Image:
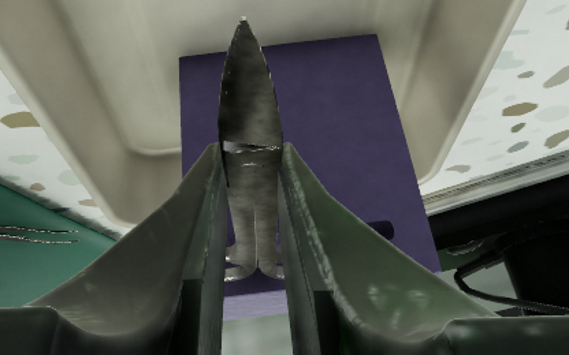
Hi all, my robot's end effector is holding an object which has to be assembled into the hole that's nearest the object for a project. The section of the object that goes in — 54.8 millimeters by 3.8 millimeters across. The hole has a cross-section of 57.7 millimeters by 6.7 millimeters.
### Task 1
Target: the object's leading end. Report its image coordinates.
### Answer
[258, 276]

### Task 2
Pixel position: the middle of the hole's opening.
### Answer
[310, 239]

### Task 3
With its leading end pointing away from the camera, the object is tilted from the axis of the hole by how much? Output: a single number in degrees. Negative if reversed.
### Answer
0

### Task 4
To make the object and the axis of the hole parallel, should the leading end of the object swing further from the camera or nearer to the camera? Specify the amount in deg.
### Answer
0°

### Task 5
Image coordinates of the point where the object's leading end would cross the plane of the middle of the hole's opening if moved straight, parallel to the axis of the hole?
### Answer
[258, 278]

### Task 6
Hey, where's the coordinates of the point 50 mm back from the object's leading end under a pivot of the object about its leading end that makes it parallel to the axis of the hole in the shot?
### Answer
[250, 227]

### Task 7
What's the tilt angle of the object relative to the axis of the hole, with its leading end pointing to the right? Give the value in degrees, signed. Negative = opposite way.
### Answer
-1

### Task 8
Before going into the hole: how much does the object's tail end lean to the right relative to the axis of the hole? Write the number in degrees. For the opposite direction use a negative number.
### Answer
+1

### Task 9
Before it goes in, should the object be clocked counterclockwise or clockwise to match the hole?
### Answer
counterclockwise

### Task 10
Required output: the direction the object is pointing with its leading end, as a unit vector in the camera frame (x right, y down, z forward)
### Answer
[0.01, 0.60, 0.80]

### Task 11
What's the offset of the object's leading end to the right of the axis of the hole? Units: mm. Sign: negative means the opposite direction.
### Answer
-17.8

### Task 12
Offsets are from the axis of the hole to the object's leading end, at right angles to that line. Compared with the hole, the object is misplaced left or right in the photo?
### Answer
Left

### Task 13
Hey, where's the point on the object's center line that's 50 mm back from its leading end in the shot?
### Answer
[255, 226]

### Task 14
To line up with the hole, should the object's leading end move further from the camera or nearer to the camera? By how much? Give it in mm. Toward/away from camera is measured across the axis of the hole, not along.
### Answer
further, 13.1 mm

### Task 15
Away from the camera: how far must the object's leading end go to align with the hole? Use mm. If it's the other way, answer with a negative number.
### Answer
+13.1
